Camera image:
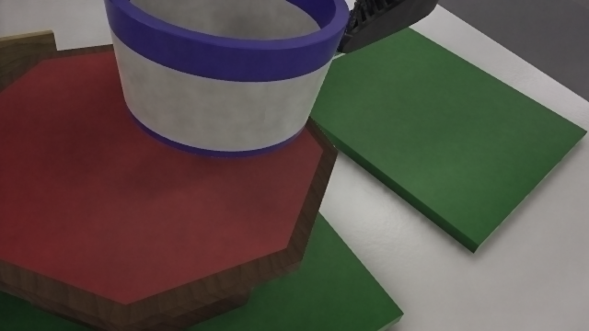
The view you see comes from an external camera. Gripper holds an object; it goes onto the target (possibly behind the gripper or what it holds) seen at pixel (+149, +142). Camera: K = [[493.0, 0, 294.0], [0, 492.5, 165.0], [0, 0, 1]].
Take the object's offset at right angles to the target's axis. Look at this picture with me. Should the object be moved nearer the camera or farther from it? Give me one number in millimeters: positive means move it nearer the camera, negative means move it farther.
-10 mm

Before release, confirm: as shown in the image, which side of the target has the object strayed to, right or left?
Right

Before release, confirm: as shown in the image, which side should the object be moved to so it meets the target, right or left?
Left

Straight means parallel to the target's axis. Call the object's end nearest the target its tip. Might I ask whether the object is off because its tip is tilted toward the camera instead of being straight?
Yes

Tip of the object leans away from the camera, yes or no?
No
